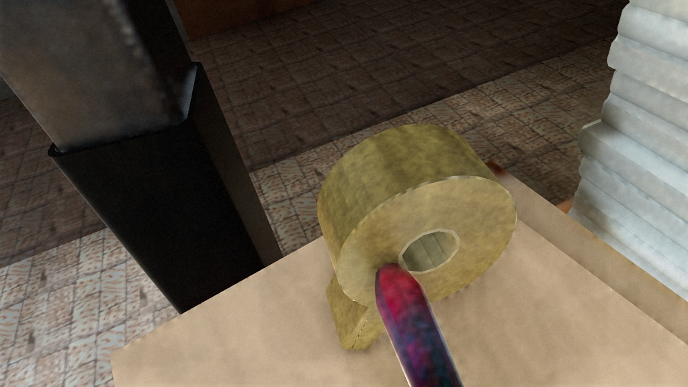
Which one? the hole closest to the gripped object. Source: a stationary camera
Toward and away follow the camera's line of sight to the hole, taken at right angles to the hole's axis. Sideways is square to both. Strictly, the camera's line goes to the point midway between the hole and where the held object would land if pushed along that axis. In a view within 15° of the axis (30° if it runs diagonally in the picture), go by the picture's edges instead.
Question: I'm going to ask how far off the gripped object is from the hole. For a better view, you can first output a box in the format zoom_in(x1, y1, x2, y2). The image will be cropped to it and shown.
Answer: zoom_in(290, 177, 500, 387)
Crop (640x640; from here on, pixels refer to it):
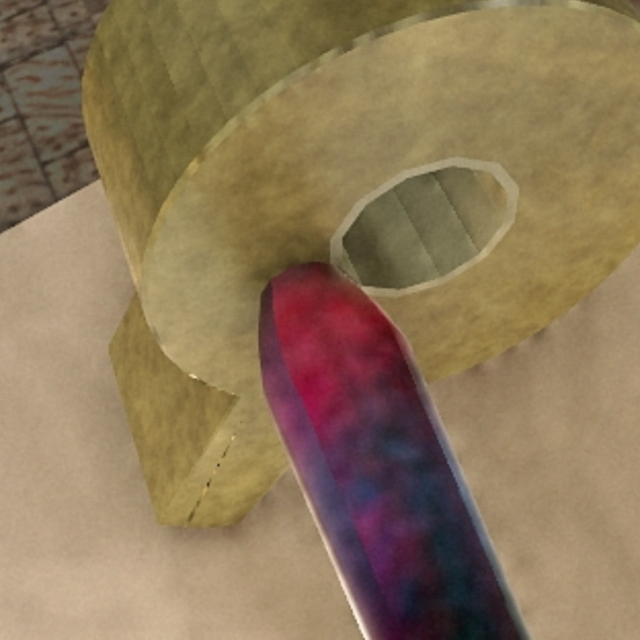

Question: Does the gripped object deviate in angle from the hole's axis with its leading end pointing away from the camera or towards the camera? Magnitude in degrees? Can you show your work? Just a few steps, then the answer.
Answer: If it were straight, the gripped object would be seen about 56° from end-on
It's seen about 56° from end-on
Its tail end leans 56 - 56 = 0°
So: 0°

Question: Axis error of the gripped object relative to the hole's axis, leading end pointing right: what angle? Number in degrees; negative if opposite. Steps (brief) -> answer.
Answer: Leading end at (301, 290)
30 mm back along its center line: (404, 533)
If it were straight, that would be at (406, 530)
The difference has a component of 3.4 px left
At about 10.36 px/mm, that's 3.4 / 10.36 = 0.3 mm
Its tail end leans asin(0.3 / 30) = 1° that way, so its leading end points right
So: 1

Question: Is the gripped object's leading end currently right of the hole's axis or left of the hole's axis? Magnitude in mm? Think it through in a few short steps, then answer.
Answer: Leading end at (301, 290), hole at (424, 230)
Gap along the axis ≈ 1.1 mm
Pushed straight in, it lands at (298, 282)
Its miss has a component of 136.5 px left
Scale that way ≈ 8.84 px/mm
Offset = 136.5 / 8.84 = 15.4 mm
So: 15.4 mm left
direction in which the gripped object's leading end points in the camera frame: [-0.26, -0.65, 0.71]
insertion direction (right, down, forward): [-0.26, -0.64, 0.72]
